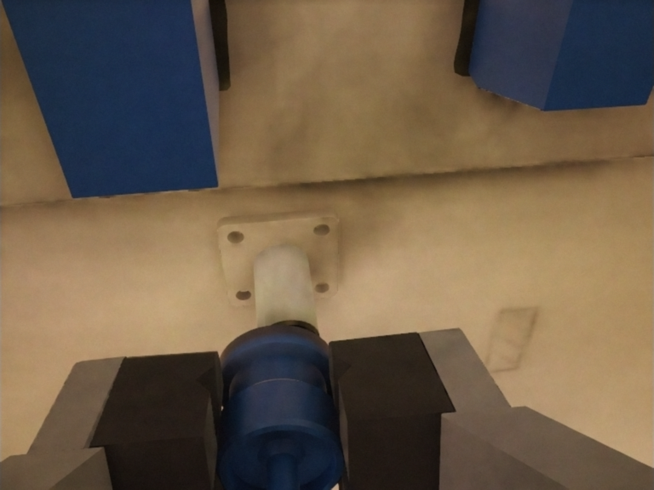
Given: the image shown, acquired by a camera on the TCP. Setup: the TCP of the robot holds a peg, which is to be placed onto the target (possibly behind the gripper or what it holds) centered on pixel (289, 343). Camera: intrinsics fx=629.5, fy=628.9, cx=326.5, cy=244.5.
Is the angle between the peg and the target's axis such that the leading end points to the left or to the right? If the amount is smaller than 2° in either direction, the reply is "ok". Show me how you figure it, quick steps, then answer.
Leading end at (276, 369)
10 mm back along its center line: (280, 432)
If it were straight, that would be at (282, 444)
The difference has a component of 1.5 px to the left
At about 9.21 px/mm, that's 1.5 / 9.21 = 0.2 mm
Its back end leans asin(0.2 / 10) = 1° that way, so its leading end points to the right
Answer: ok
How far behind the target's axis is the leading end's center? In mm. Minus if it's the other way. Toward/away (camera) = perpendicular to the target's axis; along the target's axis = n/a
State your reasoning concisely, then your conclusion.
Leading end at (276, 369), target at (289, 343)
Gap along the axis ≈ 6.7 mm
Pushed straight on, it lands at (273, 326)
Its miss has a component of 18.9 px toward the viewer
Scale that way ≈ 4.75 px/mm
Offset = 18.9 / 4.75 = 4.0 mm
Answer: -4.0
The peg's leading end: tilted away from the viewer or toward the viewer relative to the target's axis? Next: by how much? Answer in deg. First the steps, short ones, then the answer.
If it were straight, the peg would be seen about 55° from end-on
It's seen about 42° from end-on
Its back end leans 55 - 42 = 13° toward the viewer, so its leading end points away from the viewer
Answer: away, 13°
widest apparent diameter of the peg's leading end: 120 px
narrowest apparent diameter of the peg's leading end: 89 px
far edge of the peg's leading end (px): (280, 411)
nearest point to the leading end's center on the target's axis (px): (293, 385)
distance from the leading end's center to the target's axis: 4.4 mm
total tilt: 13°
